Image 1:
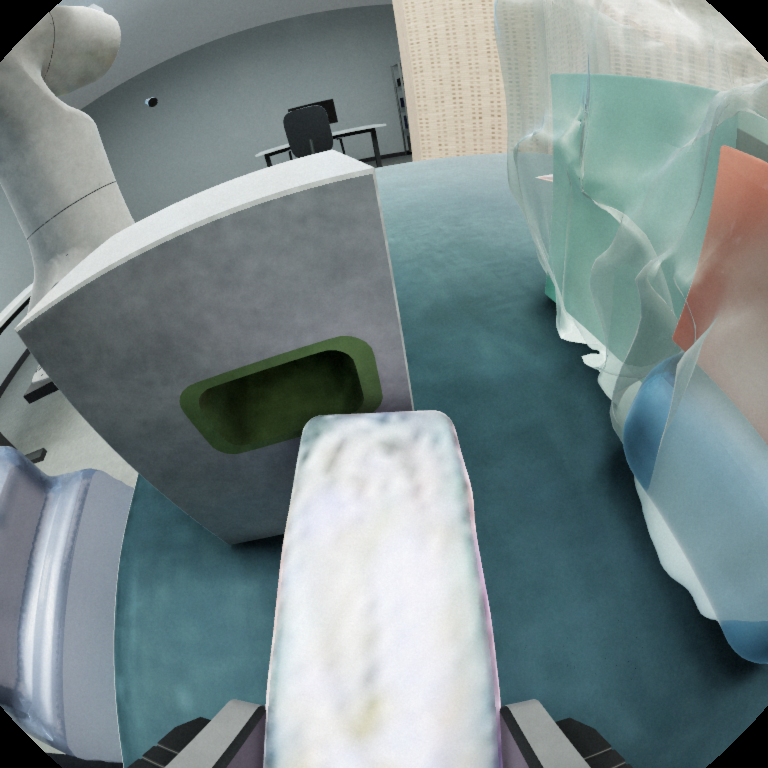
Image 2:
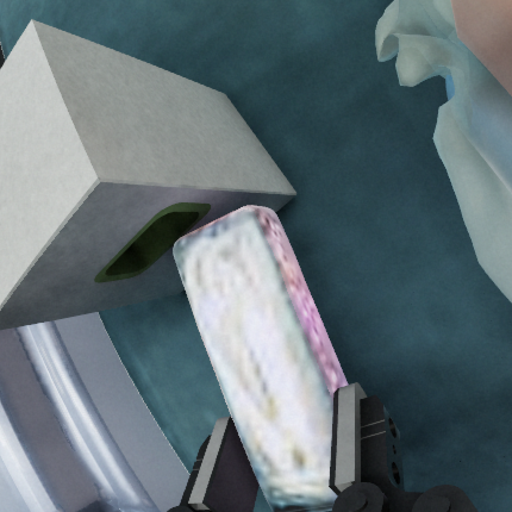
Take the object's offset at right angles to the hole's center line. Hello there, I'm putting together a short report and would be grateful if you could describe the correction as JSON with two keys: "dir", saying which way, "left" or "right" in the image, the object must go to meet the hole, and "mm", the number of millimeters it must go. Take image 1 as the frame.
{"dir": "left", "mm": 21.7}

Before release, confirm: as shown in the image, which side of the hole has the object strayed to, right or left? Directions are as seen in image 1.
Right

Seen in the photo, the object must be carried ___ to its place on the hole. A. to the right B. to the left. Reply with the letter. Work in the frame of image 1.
B

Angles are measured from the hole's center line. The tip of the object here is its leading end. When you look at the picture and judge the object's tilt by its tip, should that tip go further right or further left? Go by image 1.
The tip should go further left.

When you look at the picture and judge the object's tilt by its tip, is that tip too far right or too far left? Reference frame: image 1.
The tip is too far right.

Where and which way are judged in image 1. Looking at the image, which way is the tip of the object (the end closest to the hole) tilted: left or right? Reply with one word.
right

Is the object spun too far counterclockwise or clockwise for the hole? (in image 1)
Clockwise

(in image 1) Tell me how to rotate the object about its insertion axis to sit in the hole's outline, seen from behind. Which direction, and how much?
Counterclockwise, 7 degrees

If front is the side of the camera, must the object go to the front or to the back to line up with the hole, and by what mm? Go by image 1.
To the front, 10.1 mm.

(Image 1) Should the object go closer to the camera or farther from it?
Closer

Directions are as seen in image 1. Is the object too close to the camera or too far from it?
Too far
